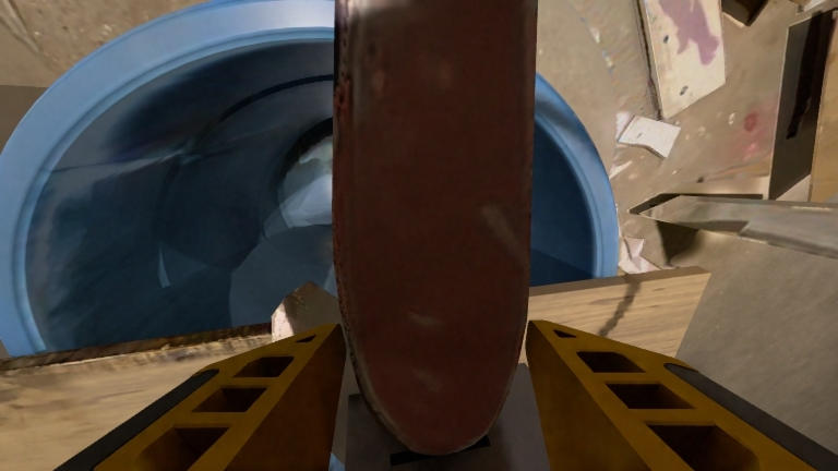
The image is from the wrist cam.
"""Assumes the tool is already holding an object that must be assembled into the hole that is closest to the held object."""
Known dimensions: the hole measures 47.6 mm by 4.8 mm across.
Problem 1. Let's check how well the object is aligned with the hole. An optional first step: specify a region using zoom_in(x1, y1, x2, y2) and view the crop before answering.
zoom_in(240, 21, 690, 471)
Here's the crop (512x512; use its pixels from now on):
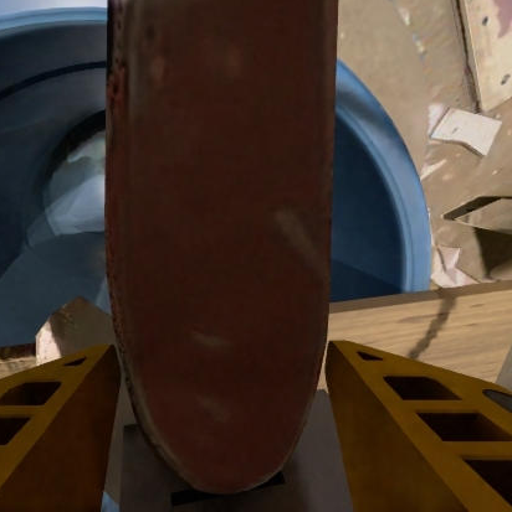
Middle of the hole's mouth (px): (228, 488)
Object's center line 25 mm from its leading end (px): (220, 455)
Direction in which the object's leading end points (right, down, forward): [0.02, 0.88, 0.48]
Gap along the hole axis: 1.5 mm
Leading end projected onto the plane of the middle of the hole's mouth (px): (220, 492)
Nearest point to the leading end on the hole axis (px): (228, 486)
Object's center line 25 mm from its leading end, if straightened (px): (221, 450)
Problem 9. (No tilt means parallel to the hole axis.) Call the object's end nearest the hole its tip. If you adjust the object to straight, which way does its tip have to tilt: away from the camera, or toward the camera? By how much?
Toward the camera, 4 degrees
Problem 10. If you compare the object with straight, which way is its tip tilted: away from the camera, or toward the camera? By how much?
Away from the camera, 4 degrees
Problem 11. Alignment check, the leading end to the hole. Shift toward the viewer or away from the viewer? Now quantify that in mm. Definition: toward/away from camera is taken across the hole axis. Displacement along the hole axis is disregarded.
Away, 1.9 mm
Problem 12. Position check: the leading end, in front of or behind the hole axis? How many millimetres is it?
In front, 1.9 mm
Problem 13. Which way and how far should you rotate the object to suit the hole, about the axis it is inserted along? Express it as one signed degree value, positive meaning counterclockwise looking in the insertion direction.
+12°
